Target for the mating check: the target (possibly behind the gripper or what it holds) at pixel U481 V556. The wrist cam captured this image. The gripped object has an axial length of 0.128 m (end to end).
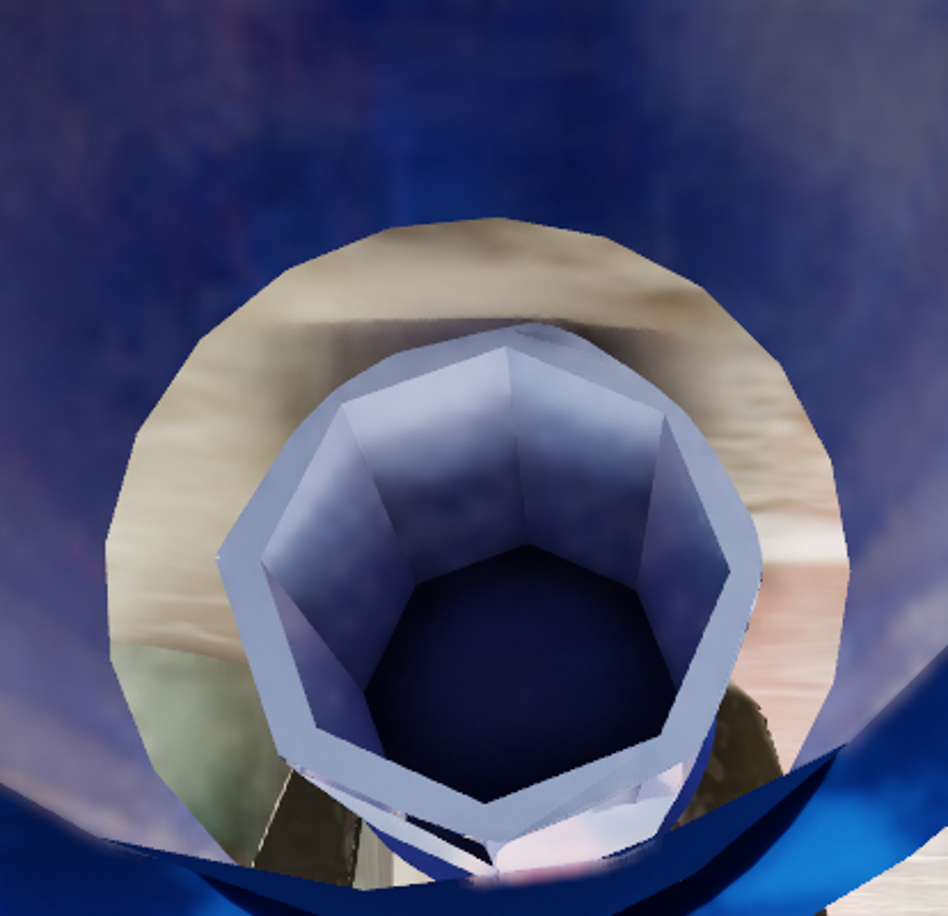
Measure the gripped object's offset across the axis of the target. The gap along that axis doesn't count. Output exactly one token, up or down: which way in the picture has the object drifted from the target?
up
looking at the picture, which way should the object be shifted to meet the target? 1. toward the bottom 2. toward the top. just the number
1
